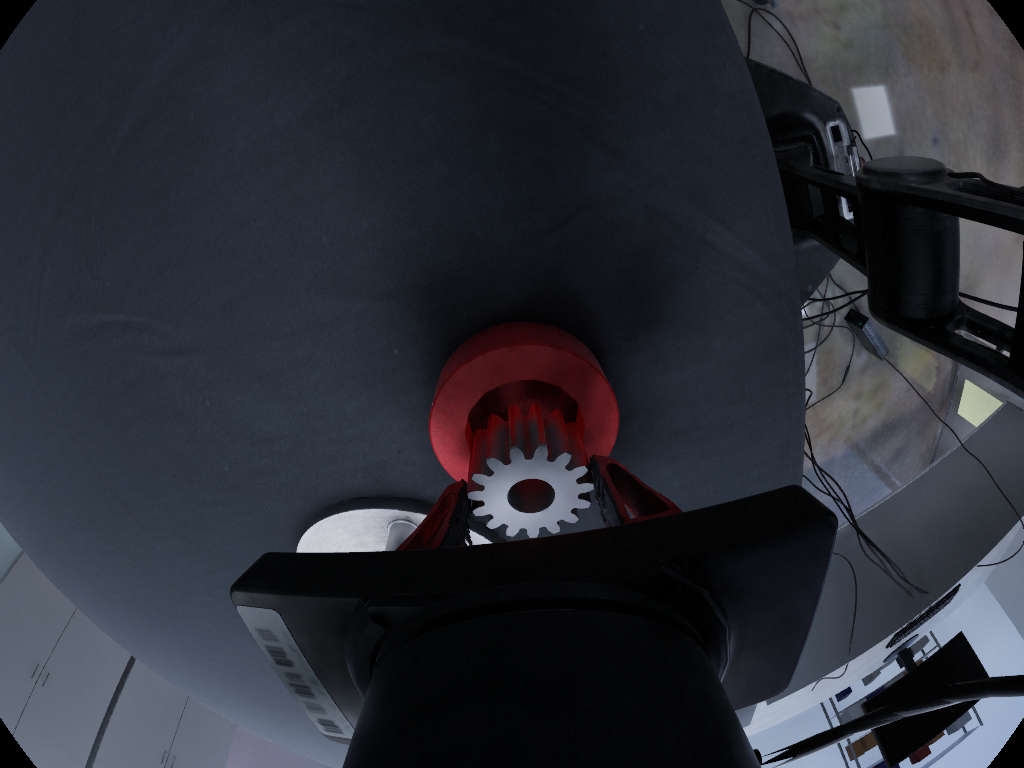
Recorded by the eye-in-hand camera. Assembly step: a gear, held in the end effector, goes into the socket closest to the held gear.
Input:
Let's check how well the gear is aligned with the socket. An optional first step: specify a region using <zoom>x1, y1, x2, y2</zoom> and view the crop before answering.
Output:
<zoom>400, 300, 650, 550</zoom>
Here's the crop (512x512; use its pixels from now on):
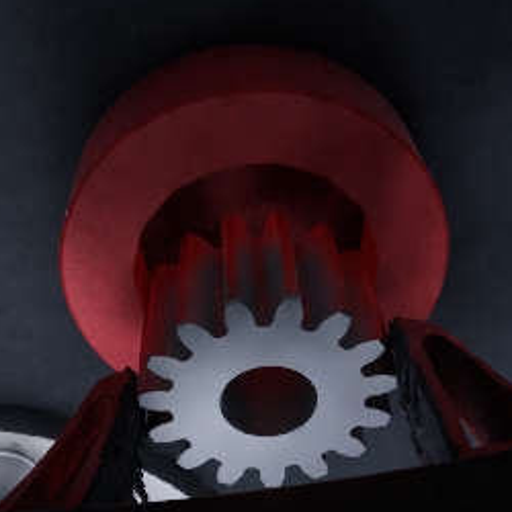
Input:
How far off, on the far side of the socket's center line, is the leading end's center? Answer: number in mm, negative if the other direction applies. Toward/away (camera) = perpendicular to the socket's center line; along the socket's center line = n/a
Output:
+6.0
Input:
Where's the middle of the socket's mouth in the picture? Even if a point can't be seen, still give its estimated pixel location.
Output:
(256, 273)
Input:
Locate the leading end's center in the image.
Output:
(260, 308)
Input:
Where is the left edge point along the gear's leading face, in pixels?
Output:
(146, 320)
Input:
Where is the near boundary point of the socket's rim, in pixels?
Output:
(243, 163)
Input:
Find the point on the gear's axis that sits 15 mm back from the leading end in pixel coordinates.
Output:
(265, 361)
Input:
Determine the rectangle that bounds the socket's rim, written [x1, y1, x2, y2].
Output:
[132, 163, 378, 366]
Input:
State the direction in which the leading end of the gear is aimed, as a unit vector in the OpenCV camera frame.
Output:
[-0.02, -0.47, 0.88]
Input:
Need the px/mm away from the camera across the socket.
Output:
4.5
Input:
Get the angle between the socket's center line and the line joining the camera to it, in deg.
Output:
35
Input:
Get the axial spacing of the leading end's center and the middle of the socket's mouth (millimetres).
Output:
3.0
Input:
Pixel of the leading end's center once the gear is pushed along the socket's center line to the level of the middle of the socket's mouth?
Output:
(259, 299)
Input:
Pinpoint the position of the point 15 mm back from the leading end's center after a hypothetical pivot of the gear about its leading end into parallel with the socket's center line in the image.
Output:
(266, 361)
